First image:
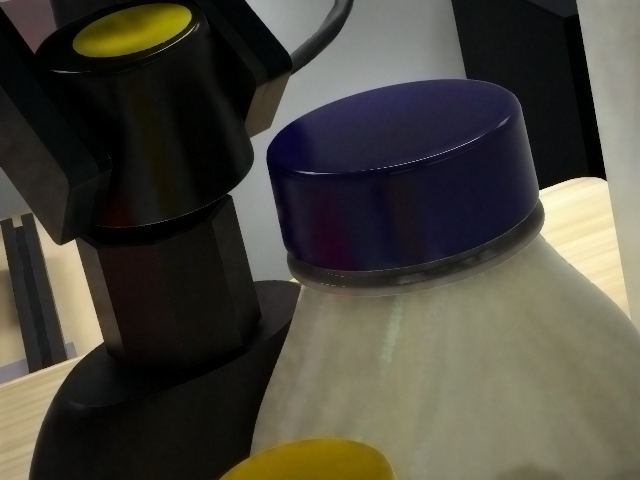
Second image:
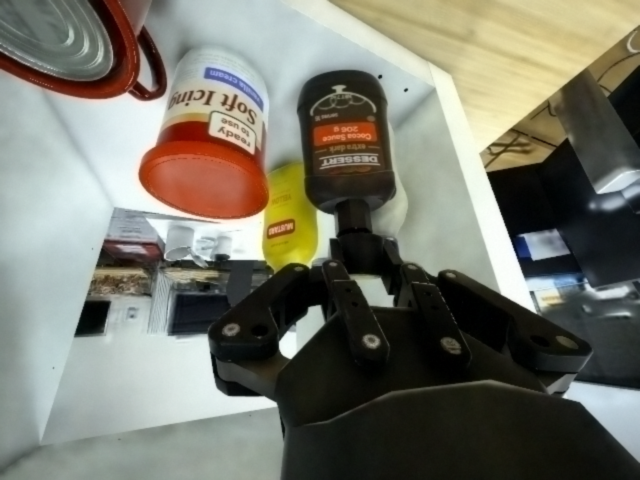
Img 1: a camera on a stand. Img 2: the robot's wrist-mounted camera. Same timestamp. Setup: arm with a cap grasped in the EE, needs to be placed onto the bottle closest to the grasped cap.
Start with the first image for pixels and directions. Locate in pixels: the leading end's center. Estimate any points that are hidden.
[160, 178]
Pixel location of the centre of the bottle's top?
[152, 214]
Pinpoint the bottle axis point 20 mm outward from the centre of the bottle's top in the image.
[122, 101]
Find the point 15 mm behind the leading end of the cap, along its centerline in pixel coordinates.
[136, 97]
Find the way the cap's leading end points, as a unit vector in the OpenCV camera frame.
[0.22, 0.85, 0.47]
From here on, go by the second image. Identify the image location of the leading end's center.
[360, 239]
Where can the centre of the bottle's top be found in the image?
[353, 234]
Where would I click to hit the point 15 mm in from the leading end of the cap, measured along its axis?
[360, 260]
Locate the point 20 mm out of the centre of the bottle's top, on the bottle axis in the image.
[356, 261]
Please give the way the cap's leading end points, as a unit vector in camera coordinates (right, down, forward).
[0.04, -0.96, 0.29]
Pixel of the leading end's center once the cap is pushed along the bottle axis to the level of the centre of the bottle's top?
[359, 233]
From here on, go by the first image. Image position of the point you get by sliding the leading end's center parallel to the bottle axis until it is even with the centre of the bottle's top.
[167, 204]
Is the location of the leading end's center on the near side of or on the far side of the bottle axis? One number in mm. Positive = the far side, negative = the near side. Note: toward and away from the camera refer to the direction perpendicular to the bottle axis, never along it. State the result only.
3.1
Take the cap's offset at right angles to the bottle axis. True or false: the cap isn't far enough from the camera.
False
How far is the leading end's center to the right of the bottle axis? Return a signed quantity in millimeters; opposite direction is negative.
2.7
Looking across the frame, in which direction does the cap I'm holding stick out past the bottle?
To the right.
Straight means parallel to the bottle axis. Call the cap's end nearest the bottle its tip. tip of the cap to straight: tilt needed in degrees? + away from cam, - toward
-6°
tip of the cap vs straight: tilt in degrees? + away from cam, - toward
+6°
